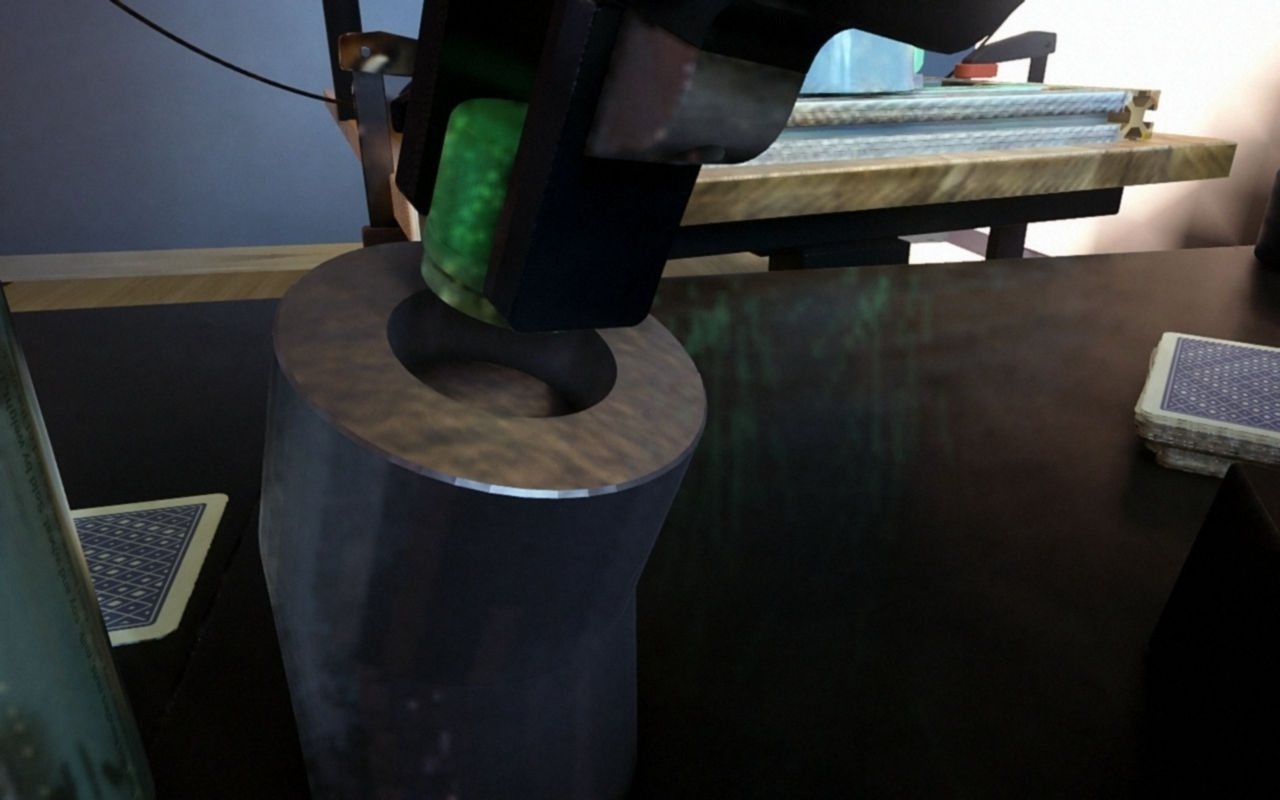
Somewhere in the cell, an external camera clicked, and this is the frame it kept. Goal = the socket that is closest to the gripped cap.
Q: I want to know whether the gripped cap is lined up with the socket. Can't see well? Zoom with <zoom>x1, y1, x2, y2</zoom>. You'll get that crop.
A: <zoom>250, 120, 630, 500</zoom>
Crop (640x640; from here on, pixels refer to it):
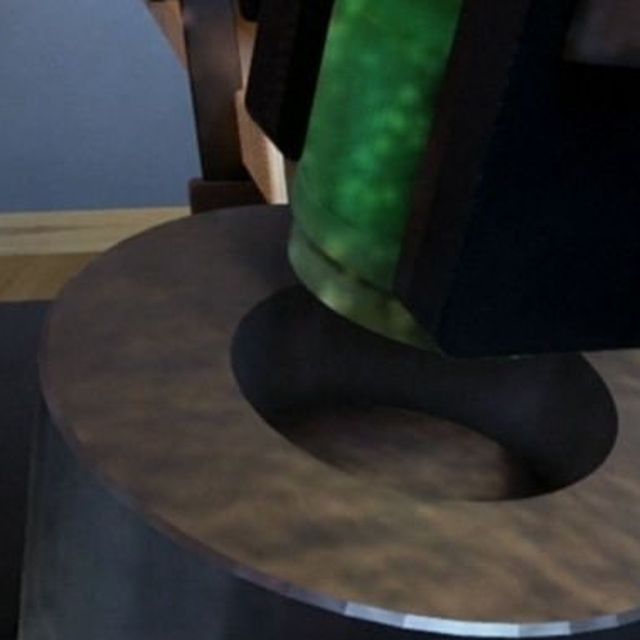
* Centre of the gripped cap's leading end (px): [437, 279]
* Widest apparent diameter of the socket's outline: 396 px
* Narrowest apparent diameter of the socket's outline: 208 px
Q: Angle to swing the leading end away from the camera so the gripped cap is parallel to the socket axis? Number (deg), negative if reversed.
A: +1
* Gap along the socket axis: 0.3 cm
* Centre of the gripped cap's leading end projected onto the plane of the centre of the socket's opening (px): [430, 308]
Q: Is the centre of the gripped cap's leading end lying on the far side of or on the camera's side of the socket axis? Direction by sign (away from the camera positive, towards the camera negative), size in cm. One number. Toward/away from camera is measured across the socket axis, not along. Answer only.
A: +1.1
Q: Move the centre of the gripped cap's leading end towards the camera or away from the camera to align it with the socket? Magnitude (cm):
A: Towards, 1.1 cm
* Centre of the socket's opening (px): [431, 378]
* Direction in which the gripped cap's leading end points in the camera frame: [-0.31, 0.80, 0.52]
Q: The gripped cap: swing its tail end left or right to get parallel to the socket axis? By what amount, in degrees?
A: Left, 1°
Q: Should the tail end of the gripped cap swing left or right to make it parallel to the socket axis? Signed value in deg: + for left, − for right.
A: +1
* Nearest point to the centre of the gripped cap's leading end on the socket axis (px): [439, 348]
